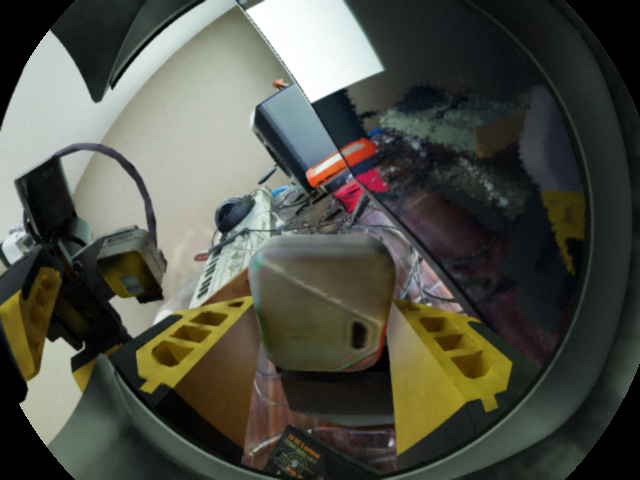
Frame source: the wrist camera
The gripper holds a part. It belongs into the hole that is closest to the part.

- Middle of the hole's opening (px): (383,358)
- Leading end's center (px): (322,361)
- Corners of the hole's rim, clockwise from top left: (333,344), (427,344), (433,369), (331,370)
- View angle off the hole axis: 33.8 deg
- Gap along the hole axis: 4.6 mm
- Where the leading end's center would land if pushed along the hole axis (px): (322,366)
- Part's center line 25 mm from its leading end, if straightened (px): (323,332)
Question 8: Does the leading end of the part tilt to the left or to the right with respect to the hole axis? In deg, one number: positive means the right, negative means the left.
3.3
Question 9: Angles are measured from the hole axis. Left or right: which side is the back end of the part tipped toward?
Left
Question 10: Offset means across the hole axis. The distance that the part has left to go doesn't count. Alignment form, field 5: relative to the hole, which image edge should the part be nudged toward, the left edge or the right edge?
Right edge
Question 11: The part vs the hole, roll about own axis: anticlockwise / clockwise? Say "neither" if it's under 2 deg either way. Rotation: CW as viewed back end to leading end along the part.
Anticlockwise
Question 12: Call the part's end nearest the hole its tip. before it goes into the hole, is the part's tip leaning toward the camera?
yes
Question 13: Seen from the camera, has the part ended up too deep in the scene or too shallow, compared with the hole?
Too shallow
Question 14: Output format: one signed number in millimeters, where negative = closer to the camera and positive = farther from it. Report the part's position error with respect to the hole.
-12.1
